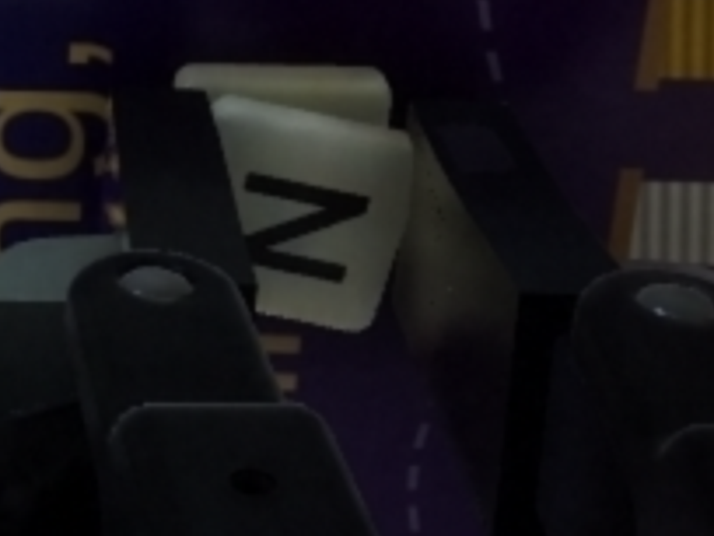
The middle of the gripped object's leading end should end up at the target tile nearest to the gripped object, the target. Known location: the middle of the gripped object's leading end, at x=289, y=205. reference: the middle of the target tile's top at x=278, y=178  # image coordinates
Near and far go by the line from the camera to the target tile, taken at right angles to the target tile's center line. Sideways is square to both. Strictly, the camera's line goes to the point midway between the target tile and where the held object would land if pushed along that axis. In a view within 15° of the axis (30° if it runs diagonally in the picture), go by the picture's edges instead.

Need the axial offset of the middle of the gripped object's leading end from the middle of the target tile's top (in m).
0.0010
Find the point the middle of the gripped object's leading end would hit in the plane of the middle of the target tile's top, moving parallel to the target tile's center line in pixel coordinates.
x=287, y=200
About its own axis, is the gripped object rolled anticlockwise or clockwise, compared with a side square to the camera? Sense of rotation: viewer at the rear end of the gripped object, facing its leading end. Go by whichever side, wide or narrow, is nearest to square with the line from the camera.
Clockwise
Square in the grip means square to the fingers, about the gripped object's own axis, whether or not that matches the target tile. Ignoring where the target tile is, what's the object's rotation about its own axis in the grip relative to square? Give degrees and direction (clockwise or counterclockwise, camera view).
11° clockwise
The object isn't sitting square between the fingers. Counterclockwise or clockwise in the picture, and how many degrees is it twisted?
Clockwise, 11°
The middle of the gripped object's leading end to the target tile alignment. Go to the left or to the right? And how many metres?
0.0001 m left
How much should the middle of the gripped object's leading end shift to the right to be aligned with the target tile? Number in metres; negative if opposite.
-0.0001
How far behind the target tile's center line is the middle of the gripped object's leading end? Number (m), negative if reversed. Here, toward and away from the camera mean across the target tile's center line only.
0.0024
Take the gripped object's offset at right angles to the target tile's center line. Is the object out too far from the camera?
Yes
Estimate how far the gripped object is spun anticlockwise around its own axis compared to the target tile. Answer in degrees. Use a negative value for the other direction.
-11
